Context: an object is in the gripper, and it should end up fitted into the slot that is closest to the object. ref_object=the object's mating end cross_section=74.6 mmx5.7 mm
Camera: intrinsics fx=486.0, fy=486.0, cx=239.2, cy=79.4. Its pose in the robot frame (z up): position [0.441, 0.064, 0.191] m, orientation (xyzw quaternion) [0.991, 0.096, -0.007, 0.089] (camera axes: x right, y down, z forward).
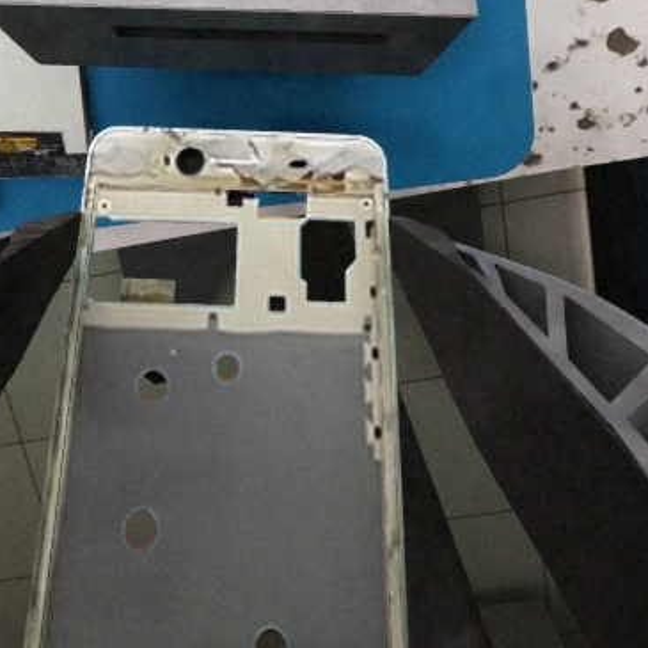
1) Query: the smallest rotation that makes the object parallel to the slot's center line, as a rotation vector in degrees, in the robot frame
[-3, 0, 0]

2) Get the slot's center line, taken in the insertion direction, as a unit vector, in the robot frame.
[-0.14, 0.85, -0.50]

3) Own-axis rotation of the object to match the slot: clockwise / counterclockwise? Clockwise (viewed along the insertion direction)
counterclockwise

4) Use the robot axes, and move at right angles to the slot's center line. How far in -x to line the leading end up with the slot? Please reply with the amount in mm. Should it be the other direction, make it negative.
-2.2

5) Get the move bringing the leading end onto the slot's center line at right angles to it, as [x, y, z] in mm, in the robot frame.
[2.2, 0.6, 0.4]

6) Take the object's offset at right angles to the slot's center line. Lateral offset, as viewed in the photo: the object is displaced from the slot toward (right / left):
Left

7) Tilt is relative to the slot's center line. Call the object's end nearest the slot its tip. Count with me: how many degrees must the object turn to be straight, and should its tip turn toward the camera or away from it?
3 degrees, away from the camera.

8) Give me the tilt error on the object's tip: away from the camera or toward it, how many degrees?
Toward the camera, 3°

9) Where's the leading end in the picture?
[239, 132]

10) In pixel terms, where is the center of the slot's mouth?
[251, 35]

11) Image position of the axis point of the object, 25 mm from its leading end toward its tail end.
[235, 233]

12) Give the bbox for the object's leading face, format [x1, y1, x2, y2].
[104, 124, 373, 139]

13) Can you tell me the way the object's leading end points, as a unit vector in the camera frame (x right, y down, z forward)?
[0.04, -0.96, 0.29]

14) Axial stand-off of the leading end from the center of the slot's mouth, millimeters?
27.3 mm

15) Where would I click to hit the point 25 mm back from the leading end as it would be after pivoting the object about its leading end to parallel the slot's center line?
[235, 233]

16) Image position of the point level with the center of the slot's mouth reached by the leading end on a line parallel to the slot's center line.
[243, 35]

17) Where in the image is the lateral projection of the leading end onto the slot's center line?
[248, 132]
